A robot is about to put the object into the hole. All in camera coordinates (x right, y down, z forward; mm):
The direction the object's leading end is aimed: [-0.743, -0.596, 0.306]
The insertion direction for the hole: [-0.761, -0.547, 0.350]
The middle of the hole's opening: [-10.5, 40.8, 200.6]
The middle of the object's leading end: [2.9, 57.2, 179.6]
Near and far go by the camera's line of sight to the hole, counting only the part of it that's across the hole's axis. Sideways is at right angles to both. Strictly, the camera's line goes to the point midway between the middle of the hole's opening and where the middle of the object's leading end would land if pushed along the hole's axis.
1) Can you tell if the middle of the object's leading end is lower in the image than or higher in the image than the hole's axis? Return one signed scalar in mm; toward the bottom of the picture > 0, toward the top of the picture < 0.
8

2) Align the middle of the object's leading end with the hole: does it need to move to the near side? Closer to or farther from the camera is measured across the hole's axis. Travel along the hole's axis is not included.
no

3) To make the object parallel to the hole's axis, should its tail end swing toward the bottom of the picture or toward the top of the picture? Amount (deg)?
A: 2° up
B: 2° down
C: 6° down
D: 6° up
A

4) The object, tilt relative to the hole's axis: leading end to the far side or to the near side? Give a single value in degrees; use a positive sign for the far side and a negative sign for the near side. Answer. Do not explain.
-3
